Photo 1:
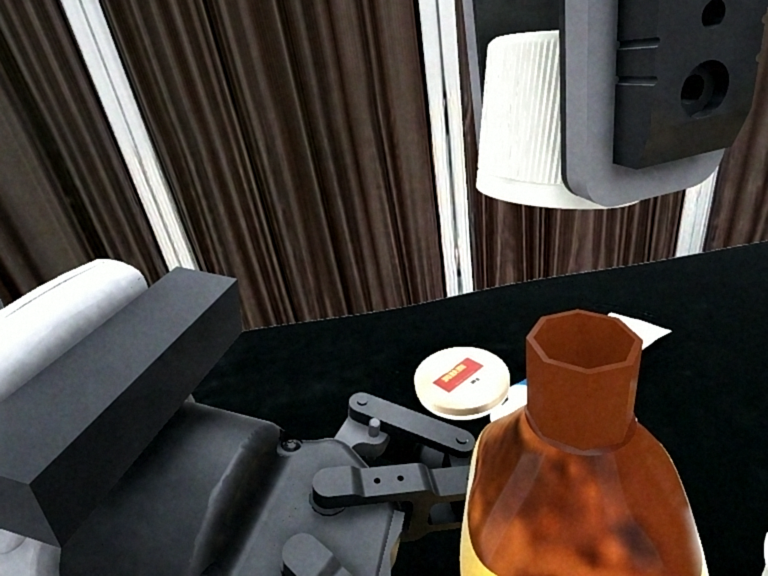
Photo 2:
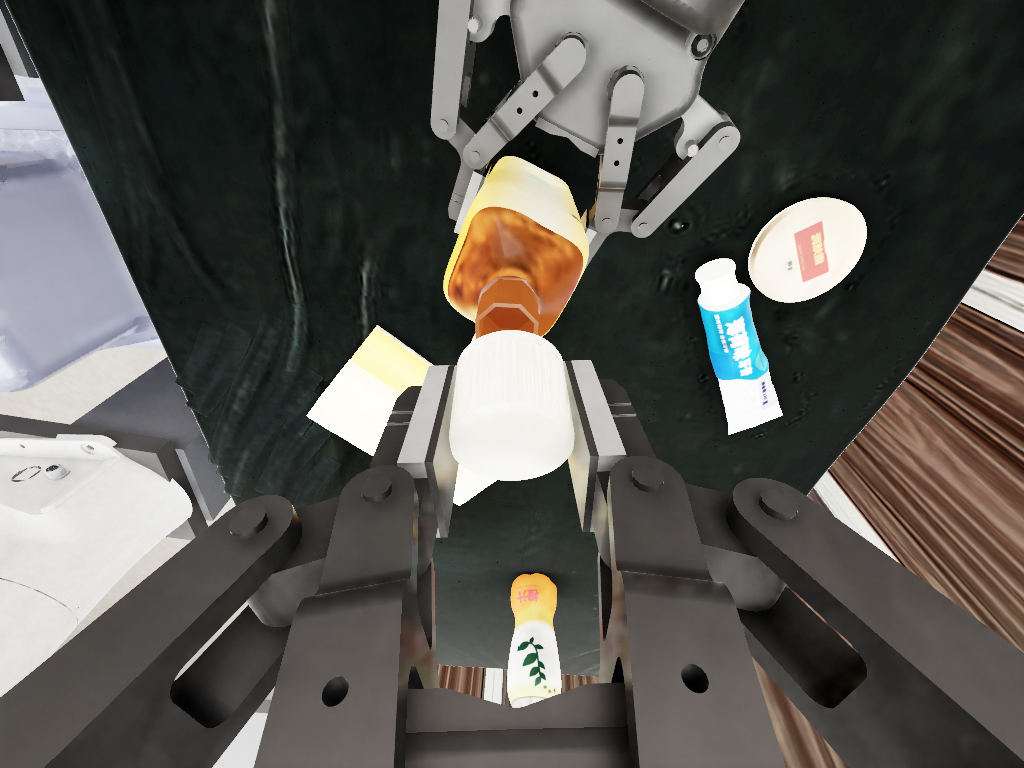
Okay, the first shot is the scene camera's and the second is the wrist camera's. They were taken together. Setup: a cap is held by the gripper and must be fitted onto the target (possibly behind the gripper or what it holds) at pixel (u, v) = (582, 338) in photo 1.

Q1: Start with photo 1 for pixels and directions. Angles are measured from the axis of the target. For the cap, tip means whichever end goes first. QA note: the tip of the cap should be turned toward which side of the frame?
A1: Right
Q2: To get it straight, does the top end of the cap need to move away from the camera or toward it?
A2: Toward
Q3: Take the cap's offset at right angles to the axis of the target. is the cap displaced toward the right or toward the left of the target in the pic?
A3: toward the left
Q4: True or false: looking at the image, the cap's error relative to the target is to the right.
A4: False
